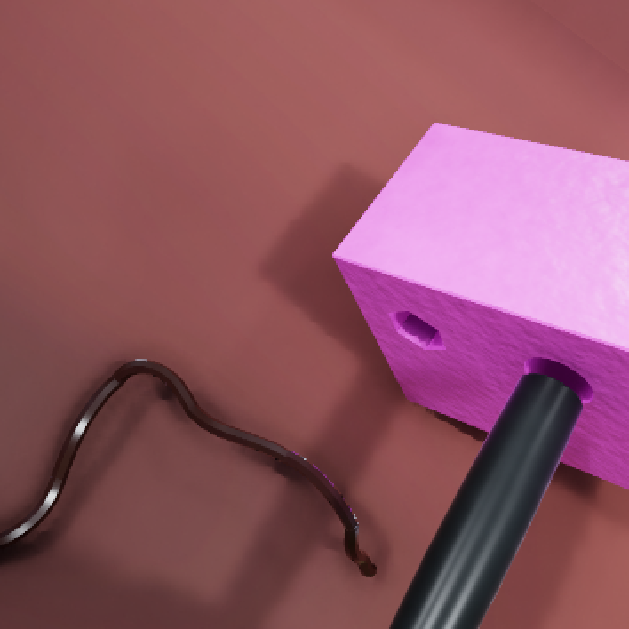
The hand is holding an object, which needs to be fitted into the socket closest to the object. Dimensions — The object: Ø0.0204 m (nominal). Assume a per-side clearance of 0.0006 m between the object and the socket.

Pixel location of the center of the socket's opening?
(558, 381)

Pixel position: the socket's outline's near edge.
(566, 365)

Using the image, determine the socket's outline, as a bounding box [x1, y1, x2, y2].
[523, 357, 594, 404]

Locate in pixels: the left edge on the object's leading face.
(520, 376)

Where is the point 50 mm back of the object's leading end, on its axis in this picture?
(469, 556)

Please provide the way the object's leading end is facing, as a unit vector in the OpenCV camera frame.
[0.47, -0.76, 0.45]

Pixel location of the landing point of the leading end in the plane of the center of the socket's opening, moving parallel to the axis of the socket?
(559, 378)

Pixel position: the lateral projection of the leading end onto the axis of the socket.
(551, 395)

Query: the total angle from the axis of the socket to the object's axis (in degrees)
1°
